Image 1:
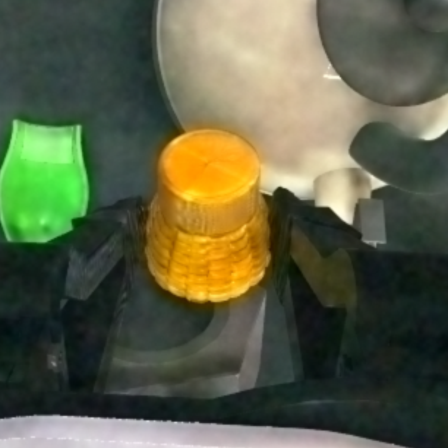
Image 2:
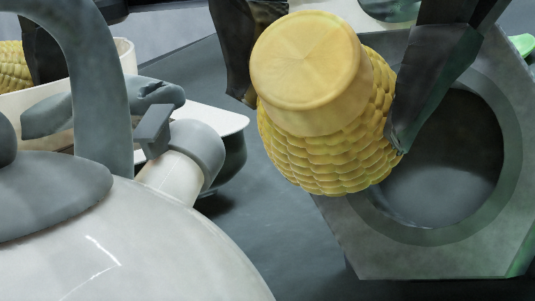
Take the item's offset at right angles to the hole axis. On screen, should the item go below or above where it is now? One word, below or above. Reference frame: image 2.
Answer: below
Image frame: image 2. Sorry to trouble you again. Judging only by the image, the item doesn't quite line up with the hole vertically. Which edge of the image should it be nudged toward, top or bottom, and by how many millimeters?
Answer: Bottom, 4.6 mm
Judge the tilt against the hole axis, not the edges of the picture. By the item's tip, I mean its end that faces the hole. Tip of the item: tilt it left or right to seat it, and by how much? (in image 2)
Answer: Right by 4°
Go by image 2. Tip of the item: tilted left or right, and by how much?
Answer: Left by 4°
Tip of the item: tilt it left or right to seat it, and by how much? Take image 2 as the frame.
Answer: Right by 4°
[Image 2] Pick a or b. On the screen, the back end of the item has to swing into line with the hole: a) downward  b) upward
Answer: a
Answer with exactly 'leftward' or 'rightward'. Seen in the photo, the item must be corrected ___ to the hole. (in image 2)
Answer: rightward
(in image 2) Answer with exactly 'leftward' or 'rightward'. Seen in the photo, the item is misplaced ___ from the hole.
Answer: leftward
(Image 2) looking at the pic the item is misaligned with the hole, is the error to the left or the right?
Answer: to the left
